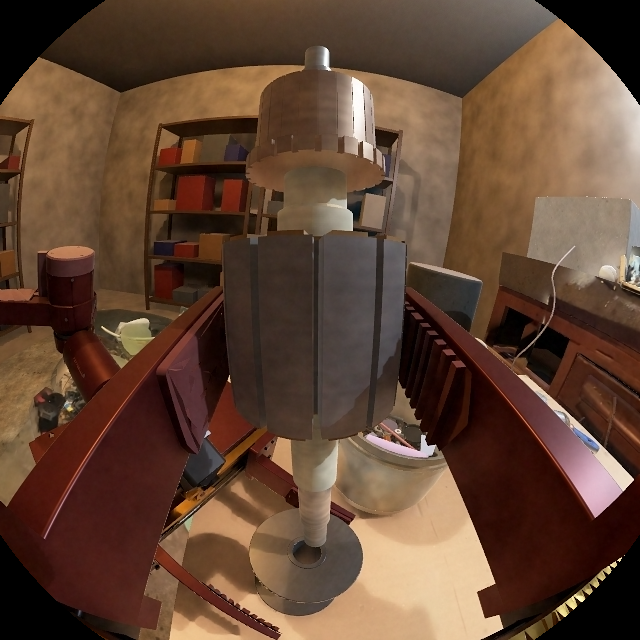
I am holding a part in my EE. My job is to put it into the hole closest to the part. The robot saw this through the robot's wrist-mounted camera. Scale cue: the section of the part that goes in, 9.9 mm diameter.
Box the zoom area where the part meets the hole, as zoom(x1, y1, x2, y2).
zoom(250, 500, 350, 600)
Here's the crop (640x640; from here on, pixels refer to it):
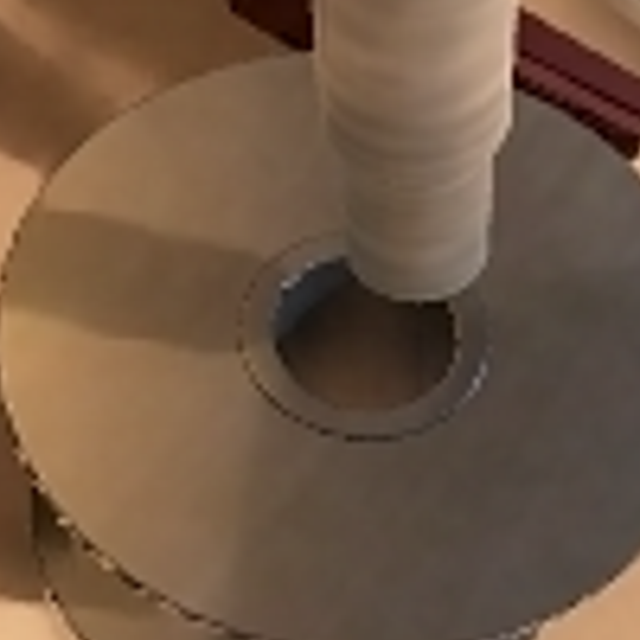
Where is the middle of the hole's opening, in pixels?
(365,332)
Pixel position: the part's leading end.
(416,252)
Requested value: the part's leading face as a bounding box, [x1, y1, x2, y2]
[345, 199, 487, 308]
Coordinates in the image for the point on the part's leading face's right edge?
(486,265)
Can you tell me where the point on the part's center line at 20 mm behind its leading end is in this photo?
(415,104)
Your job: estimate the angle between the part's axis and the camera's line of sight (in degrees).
31°
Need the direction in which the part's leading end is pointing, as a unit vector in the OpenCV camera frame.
[-0.01, 0.98, 0.21]
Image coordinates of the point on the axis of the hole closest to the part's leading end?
(383,276)
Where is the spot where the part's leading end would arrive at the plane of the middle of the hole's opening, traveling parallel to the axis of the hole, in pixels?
(395,310)
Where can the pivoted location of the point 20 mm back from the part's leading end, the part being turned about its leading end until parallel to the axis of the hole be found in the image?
(456,137)
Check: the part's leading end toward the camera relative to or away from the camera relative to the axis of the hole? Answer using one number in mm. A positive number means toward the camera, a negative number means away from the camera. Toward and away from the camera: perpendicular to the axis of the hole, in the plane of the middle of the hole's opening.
-2.7
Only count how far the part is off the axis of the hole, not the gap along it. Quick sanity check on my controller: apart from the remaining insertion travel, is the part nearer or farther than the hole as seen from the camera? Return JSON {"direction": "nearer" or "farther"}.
{"direction": "farther"}
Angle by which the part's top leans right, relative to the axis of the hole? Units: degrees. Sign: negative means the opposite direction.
-9
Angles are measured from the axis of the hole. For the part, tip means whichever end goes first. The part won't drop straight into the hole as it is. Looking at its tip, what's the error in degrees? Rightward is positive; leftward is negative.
+9°
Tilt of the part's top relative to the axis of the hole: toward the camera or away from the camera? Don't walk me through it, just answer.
Away
